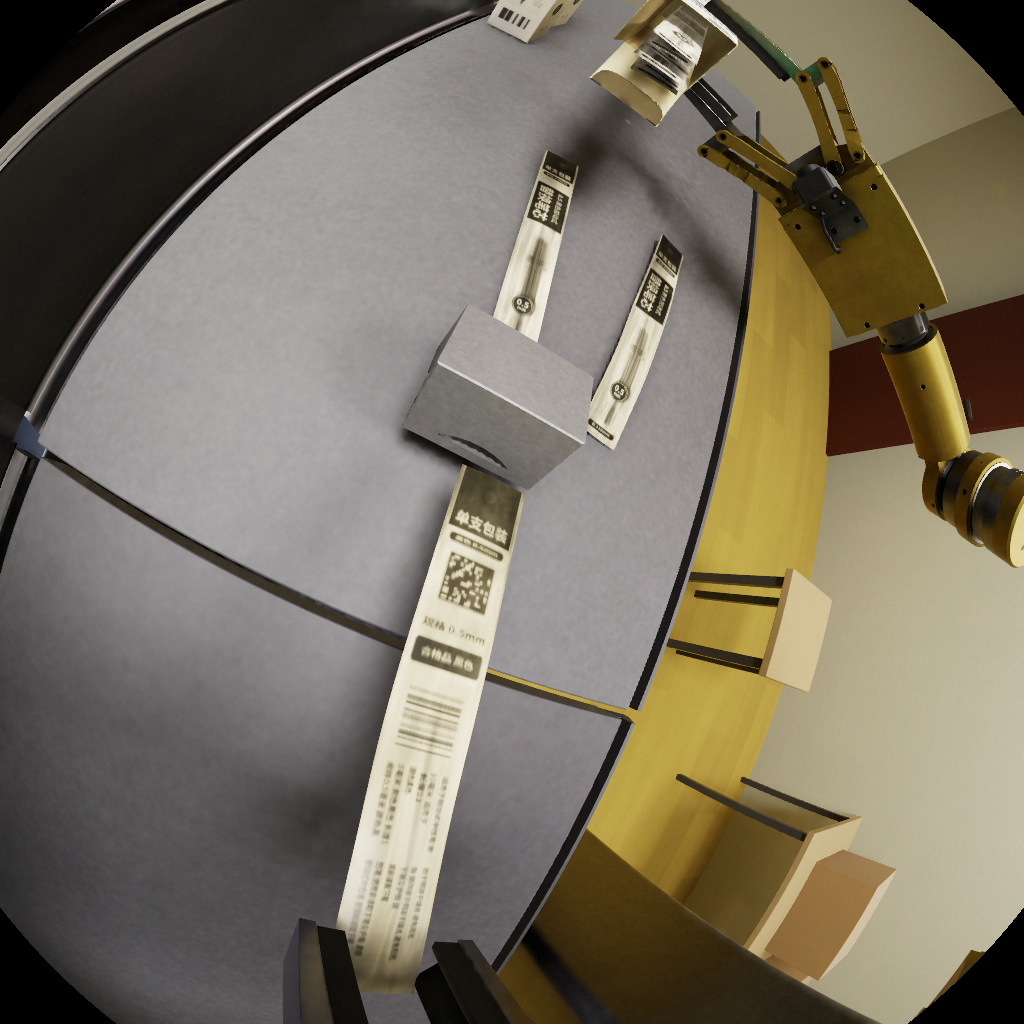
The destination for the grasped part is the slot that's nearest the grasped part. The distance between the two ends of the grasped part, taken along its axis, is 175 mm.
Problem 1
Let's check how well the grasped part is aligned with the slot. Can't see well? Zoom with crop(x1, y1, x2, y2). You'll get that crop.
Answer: crop(330, 280, 740, 690)
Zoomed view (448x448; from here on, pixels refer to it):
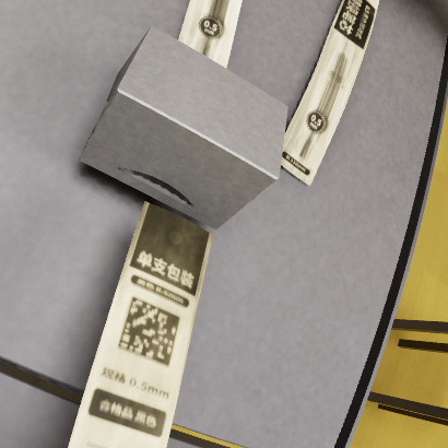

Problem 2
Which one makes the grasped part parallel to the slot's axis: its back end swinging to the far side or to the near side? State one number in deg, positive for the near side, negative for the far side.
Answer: -1.4

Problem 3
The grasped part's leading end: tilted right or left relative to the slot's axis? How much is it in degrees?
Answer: left, 0.7 degrees

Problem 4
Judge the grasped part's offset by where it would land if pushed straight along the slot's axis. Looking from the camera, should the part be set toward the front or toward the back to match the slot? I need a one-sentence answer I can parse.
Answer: It should be set toward the back.

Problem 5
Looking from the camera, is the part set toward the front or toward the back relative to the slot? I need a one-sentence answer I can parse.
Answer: It is set toward the front.

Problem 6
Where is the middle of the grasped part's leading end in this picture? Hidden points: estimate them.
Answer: (180, 217)

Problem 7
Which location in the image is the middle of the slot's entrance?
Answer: (158, 184)

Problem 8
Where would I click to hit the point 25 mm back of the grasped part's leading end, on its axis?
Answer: (163, 281)

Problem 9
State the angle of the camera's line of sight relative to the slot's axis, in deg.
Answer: 51.4 degrees

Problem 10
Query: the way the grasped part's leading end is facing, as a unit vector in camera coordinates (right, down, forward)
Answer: [0.19, -0.81, 0.55]

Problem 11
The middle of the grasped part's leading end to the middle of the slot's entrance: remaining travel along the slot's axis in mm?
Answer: 14.7 mm

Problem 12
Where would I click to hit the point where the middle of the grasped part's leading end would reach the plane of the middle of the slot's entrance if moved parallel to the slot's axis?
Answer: (189, 185)

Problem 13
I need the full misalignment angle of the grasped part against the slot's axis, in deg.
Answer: 1.5 degrees
